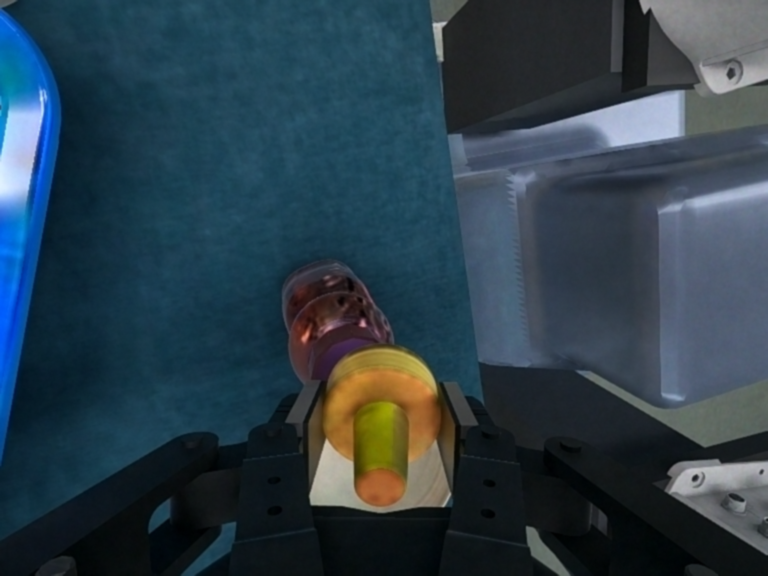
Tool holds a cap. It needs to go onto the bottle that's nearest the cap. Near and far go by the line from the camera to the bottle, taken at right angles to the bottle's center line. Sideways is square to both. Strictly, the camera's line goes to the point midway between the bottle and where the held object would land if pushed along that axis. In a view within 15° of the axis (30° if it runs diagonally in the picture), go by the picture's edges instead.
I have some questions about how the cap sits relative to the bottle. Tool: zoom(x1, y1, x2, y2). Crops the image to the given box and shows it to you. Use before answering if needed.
zoom(250, 270, 510, 530)
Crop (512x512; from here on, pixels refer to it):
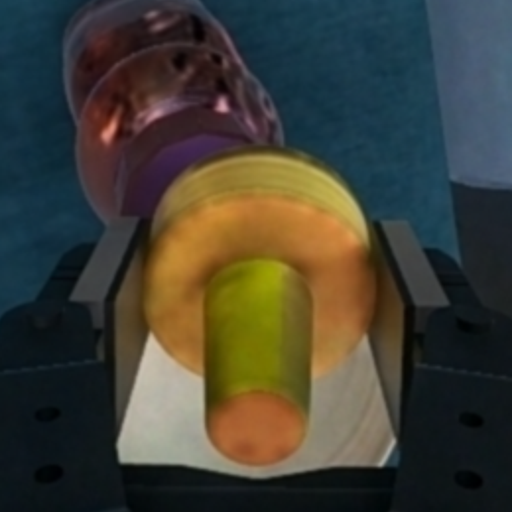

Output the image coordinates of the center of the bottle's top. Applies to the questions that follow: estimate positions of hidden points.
[205, 208]

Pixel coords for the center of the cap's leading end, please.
[259, 236]

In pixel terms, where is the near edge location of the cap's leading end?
[217, 148]

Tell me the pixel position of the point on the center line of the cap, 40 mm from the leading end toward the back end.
[257, 389]

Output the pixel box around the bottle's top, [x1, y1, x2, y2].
[121, 129, 285, 286]

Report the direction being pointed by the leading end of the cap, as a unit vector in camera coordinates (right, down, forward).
[0.00, -0.34, 0.94]

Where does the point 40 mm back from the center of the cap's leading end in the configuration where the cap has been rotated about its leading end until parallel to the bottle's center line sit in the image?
[321, 353]

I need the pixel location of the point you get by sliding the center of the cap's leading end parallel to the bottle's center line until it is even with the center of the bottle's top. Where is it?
[242, 204]

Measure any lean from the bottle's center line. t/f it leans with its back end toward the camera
false

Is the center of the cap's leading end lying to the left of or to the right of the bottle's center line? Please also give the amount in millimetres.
Right, 7.4 mm

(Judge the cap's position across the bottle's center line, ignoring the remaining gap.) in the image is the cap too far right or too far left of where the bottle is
too far right

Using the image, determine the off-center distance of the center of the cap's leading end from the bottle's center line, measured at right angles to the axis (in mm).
7.9 mm
